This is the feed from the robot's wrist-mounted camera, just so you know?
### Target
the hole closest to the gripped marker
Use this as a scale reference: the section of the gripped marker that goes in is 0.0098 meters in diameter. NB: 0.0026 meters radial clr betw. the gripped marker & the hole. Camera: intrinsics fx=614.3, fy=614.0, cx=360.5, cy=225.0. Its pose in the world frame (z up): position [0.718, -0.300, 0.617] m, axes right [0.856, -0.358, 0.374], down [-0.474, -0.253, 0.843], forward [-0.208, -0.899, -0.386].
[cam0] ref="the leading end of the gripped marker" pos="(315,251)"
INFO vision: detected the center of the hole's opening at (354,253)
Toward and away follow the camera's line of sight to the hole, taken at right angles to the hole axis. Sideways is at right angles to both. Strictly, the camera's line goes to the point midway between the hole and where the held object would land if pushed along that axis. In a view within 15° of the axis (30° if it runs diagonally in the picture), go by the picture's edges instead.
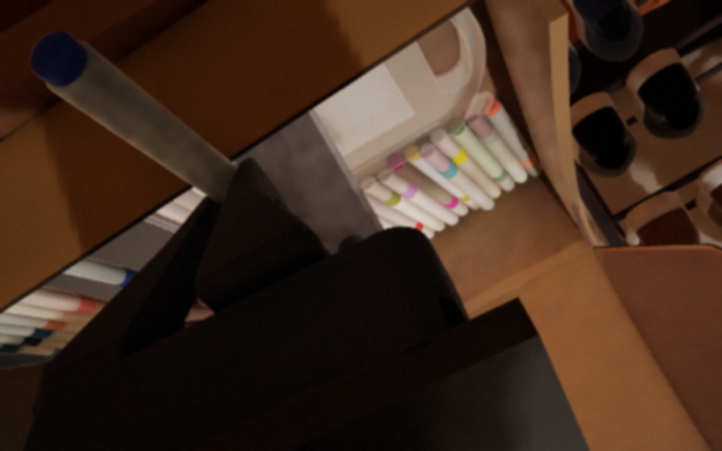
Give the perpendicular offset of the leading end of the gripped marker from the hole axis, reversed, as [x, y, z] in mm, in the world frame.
[7.4, 0.0, 0.3]
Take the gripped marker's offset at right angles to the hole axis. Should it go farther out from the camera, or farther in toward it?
Farther in toward the camera, 4.6 mm.
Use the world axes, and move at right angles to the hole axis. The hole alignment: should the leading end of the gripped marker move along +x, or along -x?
+x
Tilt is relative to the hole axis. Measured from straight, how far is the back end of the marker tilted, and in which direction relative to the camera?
1.9°, toward the camera
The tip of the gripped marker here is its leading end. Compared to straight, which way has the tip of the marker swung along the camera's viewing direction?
Away from the camera
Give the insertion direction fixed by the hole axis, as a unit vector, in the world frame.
[0.00, -1.00, 0.00]
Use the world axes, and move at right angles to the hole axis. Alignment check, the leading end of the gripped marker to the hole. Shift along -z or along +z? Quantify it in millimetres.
+z, 0.3 mm
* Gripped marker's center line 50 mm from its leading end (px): (252,203)
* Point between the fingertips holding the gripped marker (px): (242,190)
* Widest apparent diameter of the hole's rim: 39 px
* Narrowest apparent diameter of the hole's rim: 35 px
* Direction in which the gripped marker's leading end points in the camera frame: [0.29, 0.31, 0.91]
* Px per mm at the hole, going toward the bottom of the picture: 2.6
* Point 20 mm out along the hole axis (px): (333,242)
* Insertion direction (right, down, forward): [0.36, 0.25, 0.90]
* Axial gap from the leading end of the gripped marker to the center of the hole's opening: 20.1 mm
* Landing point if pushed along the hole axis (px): (337,262)
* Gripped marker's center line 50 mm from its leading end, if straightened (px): (241,213)
